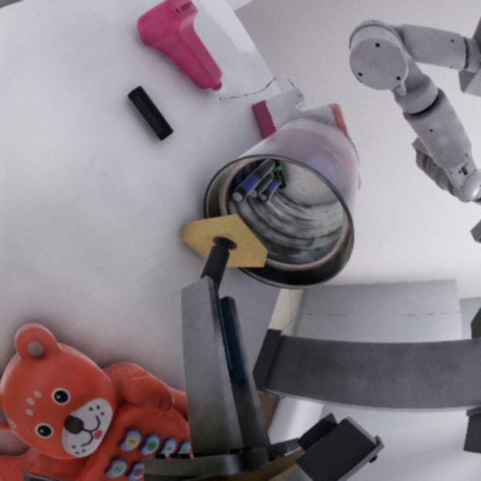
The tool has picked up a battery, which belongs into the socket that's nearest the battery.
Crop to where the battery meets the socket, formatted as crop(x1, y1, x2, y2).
crop(180, 220, 280, 320)
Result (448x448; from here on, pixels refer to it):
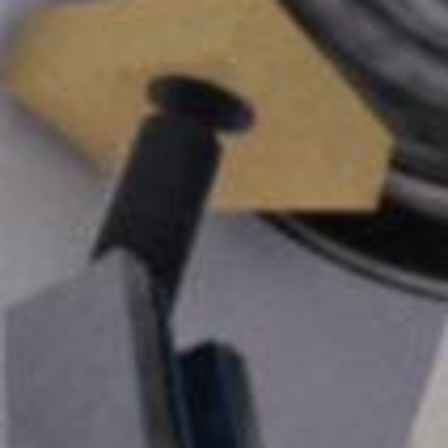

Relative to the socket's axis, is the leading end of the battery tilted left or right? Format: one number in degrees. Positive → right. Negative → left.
0

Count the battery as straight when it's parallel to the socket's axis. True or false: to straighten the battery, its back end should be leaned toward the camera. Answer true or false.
false

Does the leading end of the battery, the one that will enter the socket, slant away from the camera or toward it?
away

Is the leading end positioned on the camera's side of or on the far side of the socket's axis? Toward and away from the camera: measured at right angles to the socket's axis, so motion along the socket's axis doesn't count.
Camera's side

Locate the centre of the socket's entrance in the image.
[200, 105]

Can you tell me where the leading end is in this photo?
[181, 132]

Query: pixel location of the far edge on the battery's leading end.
[174, 153]

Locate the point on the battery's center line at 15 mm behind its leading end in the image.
[153, 212]

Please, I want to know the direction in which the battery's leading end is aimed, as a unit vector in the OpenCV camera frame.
[0.23, -0.77, 0.59]

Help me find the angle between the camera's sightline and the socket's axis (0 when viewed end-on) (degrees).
64

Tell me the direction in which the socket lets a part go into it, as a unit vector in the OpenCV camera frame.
[0.26, -0.84, 0.47]

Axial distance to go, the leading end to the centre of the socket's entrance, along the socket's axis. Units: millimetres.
9 mm

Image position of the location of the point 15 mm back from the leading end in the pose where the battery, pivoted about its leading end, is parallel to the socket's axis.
[151, 218]

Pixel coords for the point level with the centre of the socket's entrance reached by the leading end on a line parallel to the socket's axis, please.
[198, 83]
